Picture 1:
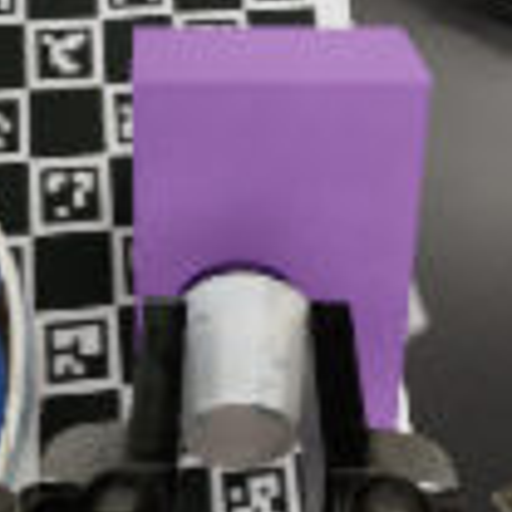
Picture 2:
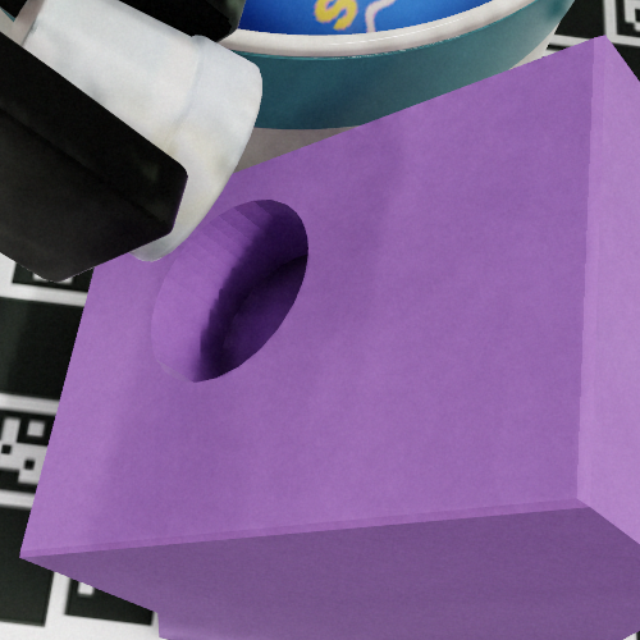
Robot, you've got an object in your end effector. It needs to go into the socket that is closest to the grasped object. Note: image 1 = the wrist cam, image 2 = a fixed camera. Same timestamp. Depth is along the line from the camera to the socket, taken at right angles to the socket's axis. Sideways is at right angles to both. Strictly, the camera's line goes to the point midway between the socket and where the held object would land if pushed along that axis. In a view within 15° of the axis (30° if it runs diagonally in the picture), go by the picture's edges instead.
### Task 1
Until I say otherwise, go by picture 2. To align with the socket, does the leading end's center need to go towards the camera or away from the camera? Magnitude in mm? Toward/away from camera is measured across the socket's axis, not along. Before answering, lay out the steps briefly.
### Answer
Picture 2: leading end at [199, 164], socket at [225, 288]
Picture 1: leading end at [242, 319], socket at [237, 319]
Let g be the gap along the axis, d the offset away from picture 2's camera, and s the offset downward in picture 2
s ≈ -10.1 mm
In picture 2 it looks 10.3 mm out along the axis: 0.8 g + 0.6 d + 0.03 s = 10.3
In picture 1 it looks 0.9 mm across the axis (right is positive): -0.71 d + 0.7 s = 0.9
Solving: g = 21.7 mm, d = -11.2 mm
Answer: 11.2 mm away

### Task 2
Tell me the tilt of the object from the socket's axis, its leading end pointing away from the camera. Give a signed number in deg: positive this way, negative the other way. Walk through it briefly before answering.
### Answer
If it were straight, the object would be seen about 58° from end-on
It's seen about 73° from end-on
Its back end leans 73 - 58 = 15° away from the camera, so its leading end points towards the camera
Answer: -15

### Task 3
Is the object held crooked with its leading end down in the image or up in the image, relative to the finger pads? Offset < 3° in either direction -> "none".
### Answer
none

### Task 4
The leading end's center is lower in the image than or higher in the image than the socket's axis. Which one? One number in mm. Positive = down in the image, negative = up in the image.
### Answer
-10.1

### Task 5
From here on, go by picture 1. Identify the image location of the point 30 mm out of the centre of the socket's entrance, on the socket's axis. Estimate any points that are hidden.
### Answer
[248, 420]

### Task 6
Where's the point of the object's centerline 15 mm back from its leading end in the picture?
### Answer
[241, 390]

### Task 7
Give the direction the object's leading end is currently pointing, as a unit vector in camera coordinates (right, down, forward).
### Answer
[-0.02, -0.63, 0.78]

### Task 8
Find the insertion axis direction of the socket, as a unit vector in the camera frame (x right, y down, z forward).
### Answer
[-0.11, -0.40, 0.91]

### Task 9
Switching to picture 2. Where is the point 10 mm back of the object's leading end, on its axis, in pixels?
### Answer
[123, 118]

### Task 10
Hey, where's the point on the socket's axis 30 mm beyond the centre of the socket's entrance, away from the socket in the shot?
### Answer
[54, 167]

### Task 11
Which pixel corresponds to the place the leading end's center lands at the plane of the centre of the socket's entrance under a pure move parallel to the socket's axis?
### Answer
[316, 257]

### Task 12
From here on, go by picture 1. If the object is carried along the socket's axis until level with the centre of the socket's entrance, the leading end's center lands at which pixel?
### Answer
[234, 254]

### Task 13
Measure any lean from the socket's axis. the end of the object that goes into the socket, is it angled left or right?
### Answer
right

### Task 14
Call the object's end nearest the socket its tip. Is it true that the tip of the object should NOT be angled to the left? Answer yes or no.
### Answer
no
